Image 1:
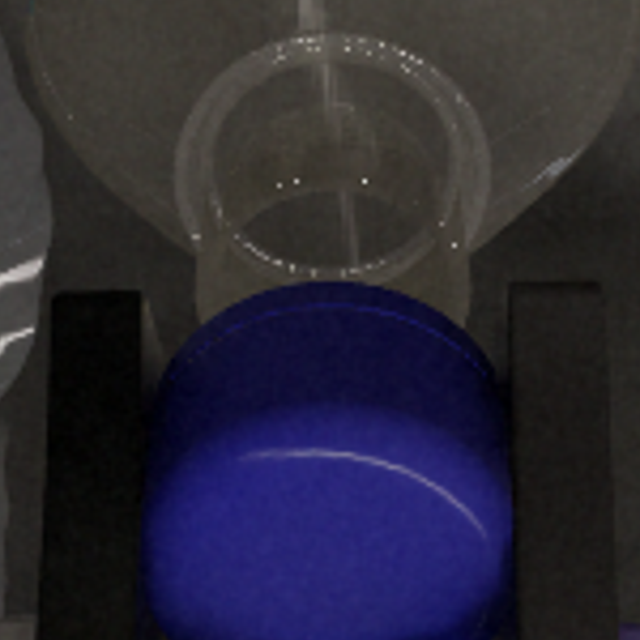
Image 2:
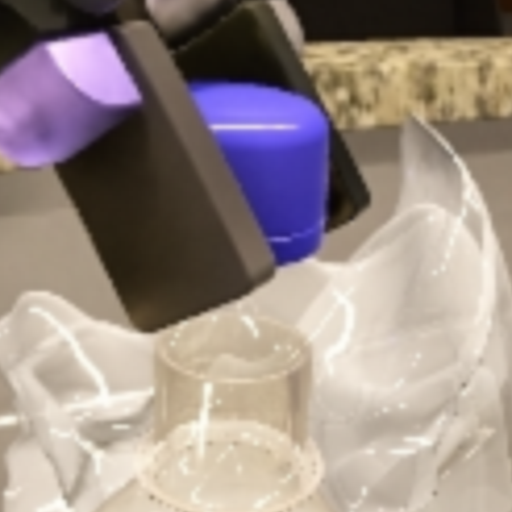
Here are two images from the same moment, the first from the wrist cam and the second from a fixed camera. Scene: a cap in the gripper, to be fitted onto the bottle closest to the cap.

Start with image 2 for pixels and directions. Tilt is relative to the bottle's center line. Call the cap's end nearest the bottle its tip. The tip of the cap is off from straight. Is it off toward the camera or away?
away

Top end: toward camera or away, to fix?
away

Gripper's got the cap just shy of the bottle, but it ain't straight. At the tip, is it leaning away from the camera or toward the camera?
Away

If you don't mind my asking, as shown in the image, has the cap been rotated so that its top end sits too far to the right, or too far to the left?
Its top end sits 3° too far to the right.

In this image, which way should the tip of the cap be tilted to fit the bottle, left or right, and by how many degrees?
Right, 3 degrees

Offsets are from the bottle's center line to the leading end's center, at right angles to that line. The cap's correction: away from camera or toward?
Toward the camera.

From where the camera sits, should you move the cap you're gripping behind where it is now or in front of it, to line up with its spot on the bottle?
In front

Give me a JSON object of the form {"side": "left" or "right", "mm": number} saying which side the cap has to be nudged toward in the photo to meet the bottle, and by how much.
{"side": "right", "mm": 1.7}
